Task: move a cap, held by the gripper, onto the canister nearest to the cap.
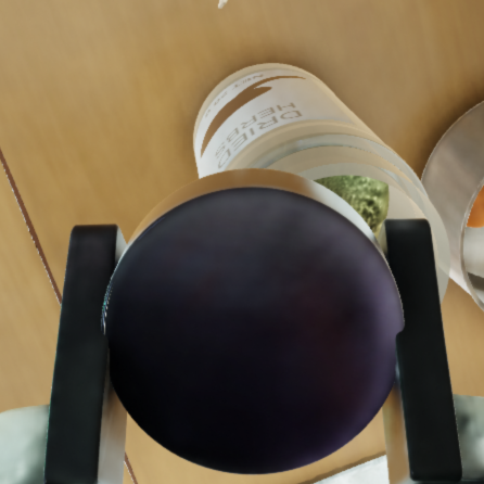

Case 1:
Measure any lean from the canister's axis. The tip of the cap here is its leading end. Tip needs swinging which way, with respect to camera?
Toward the camera.

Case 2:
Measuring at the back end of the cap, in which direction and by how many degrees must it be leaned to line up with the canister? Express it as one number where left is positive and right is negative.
-5°

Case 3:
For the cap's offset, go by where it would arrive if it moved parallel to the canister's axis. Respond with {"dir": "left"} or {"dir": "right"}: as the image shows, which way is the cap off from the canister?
{"dir": "left"}

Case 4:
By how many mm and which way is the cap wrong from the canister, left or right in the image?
14.9 mm left

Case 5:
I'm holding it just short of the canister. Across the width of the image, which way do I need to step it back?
To the right.
